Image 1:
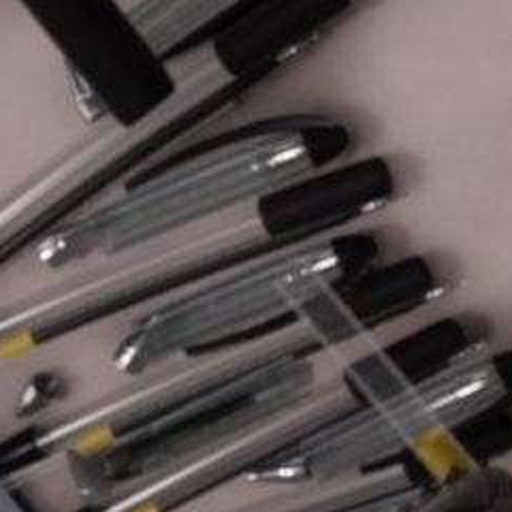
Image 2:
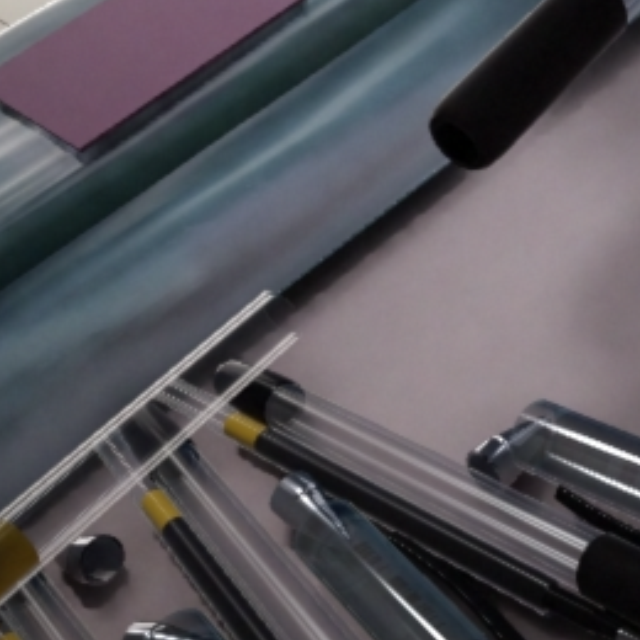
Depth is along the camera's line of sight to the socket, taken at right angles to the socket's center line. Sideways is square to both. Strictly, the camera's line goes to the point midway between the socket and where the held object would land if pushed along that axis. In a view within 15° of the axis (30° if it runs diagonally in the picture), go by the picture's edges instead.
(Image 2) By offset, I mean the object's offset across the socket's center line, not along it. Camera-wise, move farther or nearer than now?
Farther

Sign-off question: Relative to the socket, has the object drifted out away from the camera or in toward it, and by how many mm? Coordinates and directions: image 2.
In toward the camera, 2.8 mm

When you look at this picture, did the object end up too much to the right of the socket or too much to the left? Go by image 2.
left

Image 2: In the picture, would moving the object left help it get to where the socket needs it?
No

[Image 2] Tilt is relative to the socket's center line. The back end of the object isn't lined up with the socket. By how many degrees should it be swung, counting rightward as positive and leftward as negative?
+6°

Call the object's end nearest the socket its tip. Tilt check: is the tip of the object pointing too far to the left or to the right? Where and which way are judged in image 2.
right

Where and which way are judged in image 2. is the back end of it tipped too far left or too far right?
left

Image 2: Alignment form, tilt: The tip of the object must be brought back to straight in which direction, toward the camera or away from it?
The tip must be brought back 10° toward the camera.

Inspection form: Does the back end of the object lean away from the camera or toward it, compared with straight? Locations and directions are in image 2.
The back end leans 10° toward the camera.

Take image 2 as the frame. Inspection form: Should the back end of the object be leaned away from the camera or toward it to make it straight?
The back end should be leaned 10° away from the camera.
